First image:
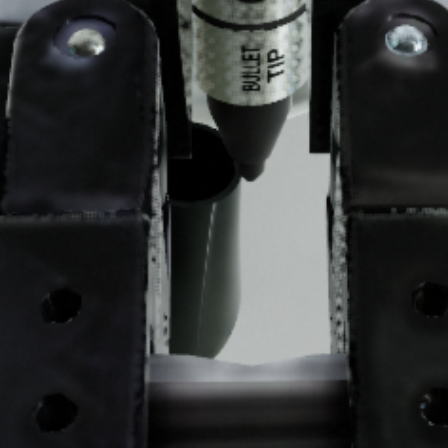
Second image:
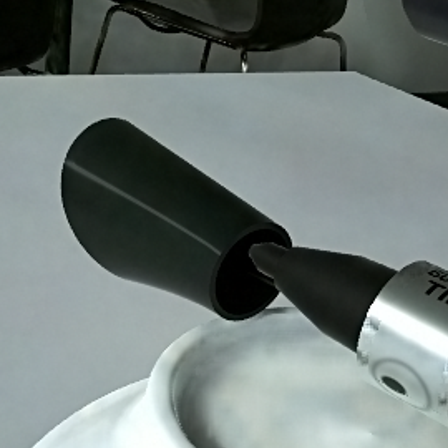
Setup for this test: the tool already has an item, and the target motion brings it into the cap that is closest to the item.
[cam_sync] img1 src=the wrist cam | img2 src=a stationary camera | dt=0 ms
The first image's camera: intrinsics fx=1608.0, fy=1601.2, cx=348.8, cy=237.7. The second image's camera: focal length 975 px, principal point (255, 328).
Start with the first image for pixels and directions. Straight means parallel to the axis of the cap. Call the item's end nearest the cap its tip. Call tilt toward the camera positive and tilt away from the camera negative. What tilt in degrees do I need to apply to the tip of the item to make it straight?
+2°
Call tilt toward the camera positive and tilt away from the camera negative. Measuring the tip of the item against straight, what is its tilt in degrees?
-2°
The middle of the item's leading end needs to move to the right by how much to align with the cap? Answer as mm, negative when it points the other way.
-8.7
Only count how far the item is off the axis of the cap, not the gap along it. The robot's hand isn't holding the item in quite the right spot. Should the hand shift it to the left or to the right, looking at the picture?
It should shift it to the left.
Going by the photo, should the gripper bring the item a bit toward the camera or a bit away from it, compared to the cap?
A bit away from the camera, 7.2 mm.
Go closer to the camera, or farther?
Farther.
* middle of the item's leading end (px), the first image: (250, 178)
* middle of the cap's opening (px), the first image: (186, 163)
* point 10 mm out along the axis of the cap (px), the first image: (191, 114)
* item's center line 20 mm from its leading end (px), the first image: (249, 77)
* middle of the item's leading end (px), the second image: (251, 249)
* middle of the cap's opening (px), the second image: (252, 272)
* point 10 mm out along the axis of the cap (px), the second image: (299, 303)
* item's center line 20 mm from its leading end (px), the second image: (373, 310)
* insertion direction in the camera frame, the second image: [-0.64, -0.45, 0.62]
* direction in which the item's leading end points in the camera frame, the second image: [-0.72, -0.40, 0.57]
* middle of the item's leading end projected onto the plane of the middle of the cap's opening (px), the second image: (217, 228)
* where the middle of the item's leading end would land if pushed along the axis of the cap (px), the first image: (245, 212)
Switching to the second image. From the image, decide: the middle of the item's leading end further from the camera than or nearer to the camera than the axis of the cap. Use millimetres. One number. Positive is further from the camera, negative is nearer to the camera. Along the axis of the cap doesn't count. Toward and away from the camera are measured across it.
-11.0
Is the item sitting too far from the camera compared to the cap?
No
